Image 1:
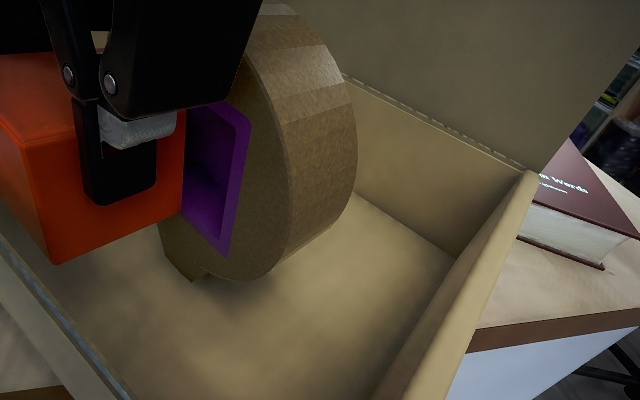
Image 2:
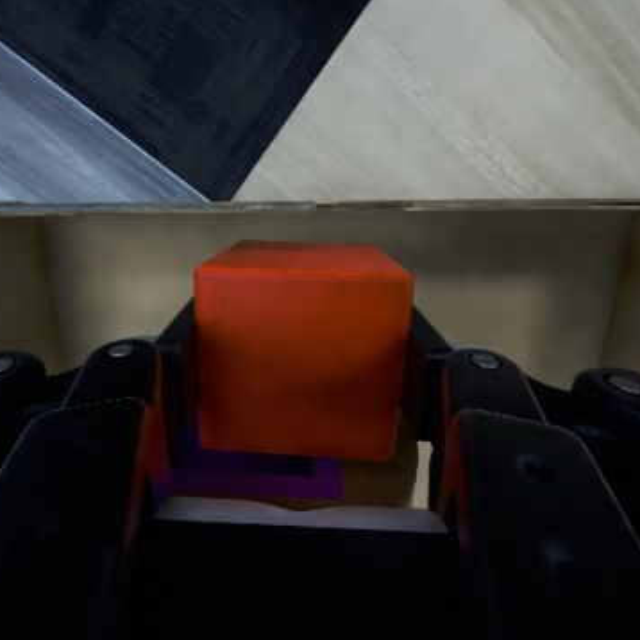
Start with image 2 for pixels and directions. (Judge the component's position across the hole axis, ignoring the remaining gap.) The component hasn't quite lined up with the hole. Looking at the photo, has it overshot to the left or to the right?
It has overshot to the right.
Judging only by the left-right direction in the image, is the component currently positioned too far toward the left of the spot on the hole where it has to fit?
No
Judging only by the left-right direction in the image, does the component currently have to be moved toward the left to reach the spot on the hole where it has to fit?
Yes
